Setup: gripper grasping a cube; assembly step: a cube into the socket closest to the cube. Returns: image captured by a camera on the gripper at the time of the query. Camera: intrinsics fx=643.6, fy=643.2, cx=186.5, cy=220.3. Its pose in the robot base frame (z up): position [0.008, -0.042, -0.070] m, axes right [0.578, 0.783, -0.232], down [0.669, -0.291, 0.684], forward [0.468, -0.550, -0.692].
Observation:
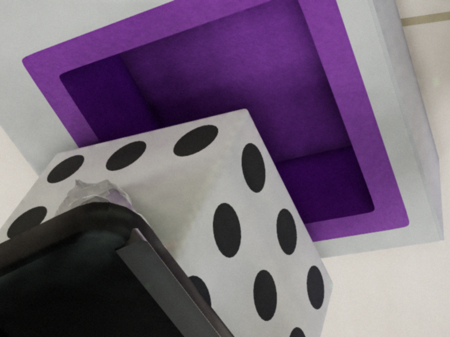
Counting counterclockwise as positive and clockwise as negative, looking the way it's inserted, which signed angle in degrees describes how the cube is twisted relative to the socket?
1.8°
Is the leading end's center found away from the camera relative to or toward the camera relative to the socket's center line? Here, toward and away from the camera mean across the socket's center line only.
Away
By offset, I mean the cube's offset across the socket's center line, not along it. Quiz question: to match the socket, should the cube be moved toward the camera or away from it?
Toward it
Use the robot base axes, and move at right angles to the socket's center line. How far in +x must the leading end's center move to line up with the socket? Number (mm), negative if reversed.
-12.5
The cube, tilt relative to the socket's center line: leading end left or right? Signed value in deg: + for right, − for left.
+5.6
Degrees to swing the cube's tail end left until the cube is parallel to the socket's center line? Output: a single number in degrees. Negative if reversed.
-5.6
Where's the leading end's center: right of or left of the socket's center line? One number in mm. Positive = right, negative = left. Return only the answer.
-0.1
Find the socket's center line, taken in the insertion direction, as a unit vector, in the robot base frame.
[0.00, 0.00, -1.00]
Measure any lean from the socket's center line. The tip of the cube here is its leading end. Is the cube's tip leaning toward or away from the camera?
It's leaning toward the camera.
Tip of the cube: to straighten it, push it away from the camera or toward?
Away
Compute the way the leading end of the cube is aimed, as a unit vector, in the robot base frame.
[0.04, 0.11, -0.99]
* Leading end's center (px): (195, 217)
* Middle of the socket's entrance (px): (219, 144)
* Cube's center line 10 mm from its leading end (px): (182, 244)
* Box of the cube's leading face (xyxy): [56, 105, 335, 295]
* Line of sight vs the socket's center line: 38.9°
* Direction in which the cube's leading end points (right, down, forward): [0.33, -0.68, 0.65]
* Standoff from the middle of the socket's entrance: 8.0 mm
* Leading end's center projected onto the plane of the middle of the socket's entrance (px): (202, 197)
